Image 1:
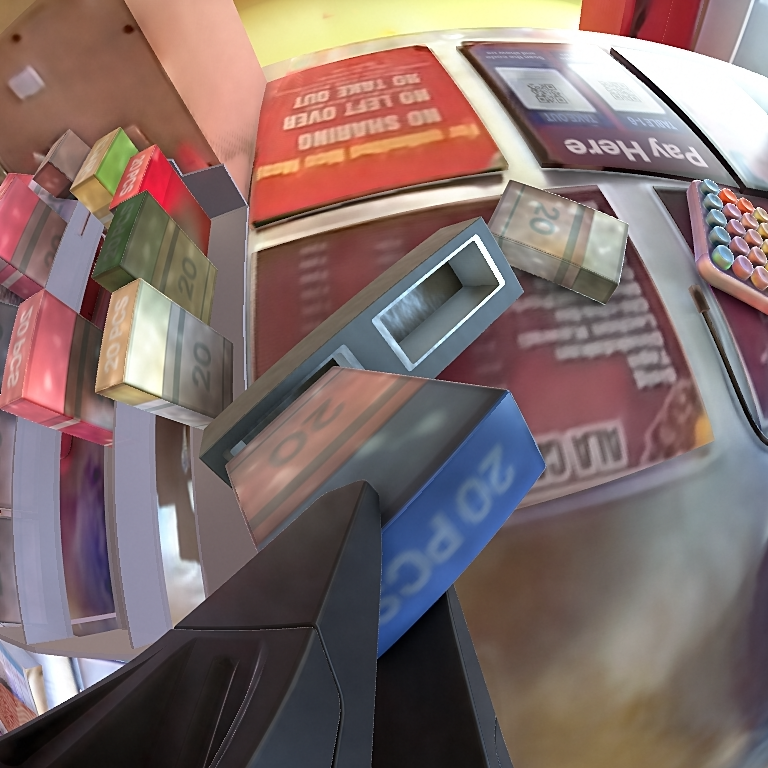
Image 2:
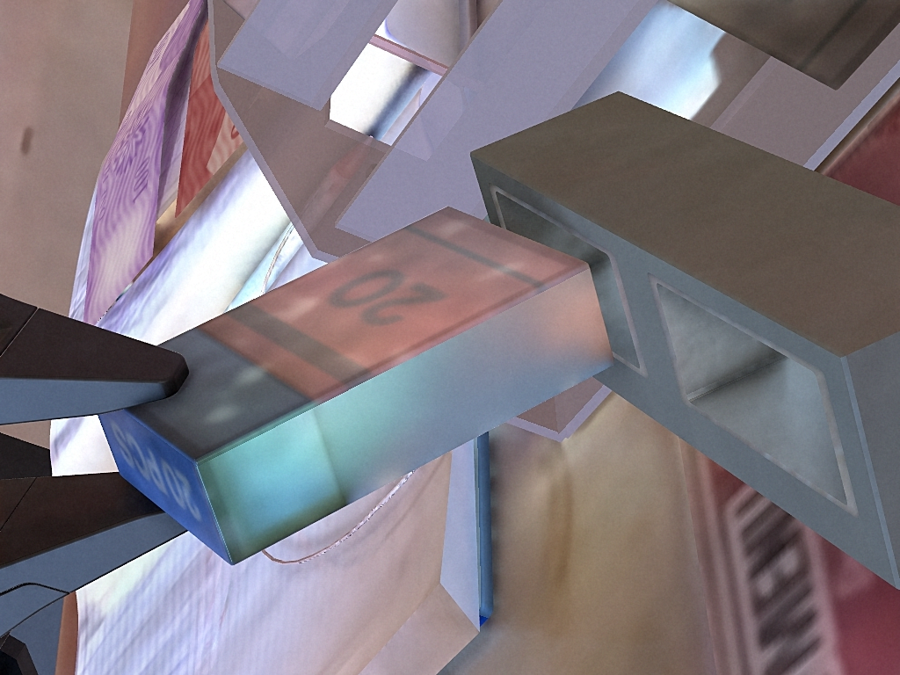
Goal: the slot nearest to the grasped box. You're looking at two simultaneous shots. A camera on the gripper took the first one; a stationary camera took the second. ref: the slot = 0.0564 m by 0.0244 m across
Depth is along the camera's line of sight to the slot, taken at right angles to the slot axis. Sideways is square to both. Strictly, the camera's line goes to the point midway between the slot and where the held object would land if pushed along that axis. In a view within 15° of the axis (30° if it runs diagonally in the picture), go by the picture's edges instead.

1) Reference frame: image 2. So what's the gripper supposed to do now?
Tilt the grasped box's tail end 3° toward the top of the picture and 8° further from the camera, pivoting on its leading end. Roll it 2° anticlockwise, as seen from its tail end. Move the grasped box 1.8 mm toward the bottom of the picture and 3.9 mm nearer to the camera. Then push it straight in.
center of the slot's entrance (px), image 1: (304, 424)
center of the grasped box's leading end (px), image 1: (299, 436)
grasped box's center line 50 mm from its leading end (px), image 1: (356, 479)
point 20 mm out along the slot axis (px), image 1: (316, 441)
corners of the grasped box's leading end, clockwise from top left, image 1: (223, 466), (334, 364), (368, 409), (266, 507)
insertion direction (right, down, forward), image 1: [-0.38, -0.19, 0.91]
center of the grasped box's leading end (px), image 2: (528, 281)
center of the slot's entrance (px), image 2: (564, 275)
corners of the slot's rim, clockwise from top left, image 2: (494, 190), (608, 255), (641, 370), (525, 294)
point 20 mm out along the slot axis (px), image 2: (475, 314)
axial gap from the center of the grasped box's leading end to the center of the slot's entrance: 6.3 mm
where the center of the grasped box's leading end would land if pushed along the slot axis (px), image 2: (555, 270)
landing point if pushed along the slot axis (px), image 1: (296, 431)

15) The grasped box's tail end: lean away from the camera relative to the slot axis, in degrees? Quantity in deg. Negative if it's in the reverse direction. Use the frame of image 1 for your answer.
-2

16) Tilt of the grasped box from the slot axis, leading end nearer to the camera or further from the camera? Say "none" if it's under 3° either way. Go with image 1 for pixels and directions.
none
